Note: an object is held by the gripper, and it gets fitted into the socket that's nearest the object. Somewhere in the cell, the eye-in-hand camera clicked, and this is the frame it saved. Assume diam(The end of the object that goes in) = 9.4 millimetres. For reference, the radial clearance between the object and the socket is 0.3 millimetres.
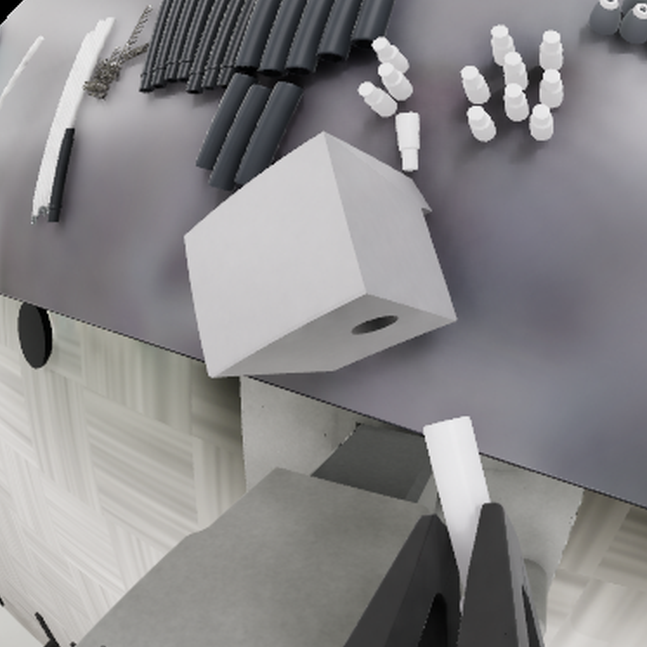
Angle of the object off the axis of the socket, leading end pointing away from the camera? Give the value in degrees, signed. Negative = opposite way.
2
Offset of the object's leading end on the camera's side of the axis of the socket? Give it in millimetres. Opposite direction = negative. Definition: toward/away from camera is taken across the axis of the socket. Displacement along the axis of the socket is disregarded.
2.1
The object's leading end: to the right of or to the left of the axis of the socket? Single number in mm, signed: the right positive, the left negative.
8.0
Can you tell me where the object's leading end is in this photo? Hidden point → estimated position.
(445, 421)
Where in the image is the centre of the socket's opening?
(374, 325)
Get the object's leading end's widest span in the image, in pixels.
48 px
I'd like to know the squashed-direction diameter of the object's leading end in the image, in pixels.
1 px
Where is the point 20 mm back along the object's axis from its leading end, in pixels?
(469, 518)
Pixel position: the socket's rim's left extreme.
(350, 333)
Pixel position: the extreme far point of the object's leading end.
(444, 422)
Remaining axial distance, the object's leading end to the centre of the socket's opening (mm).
23.2 mm
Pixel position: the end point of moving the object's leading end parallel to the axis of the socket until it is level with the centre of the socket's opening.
(411, 311)
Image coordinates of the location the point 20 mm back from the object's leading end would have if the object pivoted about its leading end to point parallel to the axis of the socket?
(475, 516)
